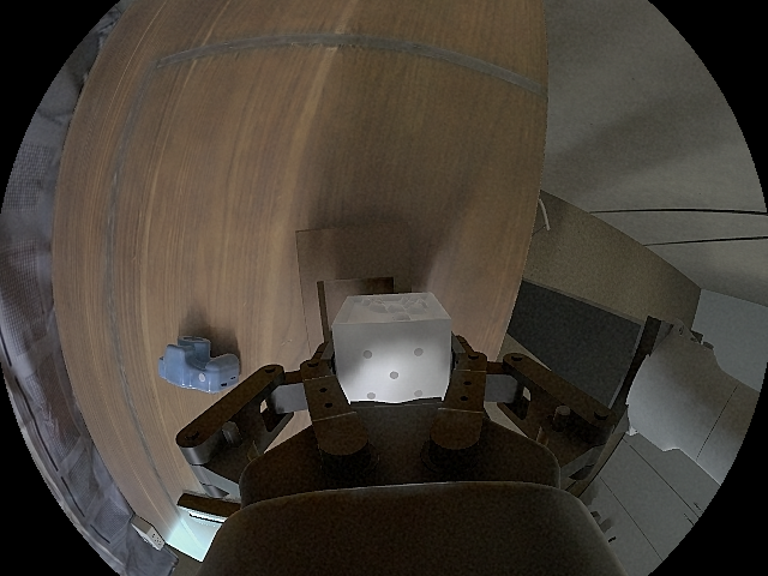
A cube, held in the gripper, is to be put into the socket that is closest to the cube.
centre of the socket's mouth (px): [358, 316]
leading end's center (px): [391, 333]
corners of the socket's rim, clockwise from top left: [316, 281], [394, 276], [398, 349], [325, 352]
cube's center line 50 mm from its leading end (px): [393, 372]
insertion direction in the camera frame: [0.00, -0.19, 0.98]
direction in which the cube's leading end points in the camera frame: [0.00, -0.21, 0.98]
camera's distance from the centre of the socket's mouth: 19.2 cm
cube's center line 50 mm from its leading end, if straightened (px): [394, 370]

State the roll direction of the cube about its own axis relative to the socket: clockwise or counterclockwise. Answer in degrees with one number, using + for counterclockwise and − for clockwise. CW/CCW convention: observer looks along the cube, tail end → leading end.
-1

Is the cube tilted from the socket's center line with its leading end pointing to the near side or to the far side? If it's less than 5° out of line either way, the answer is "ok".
ok

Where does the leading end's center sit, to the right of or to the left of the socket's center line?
right

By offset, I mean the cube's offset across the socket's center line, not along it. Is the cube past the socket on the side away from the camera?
Yes

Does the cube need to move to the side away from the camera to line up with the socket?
No
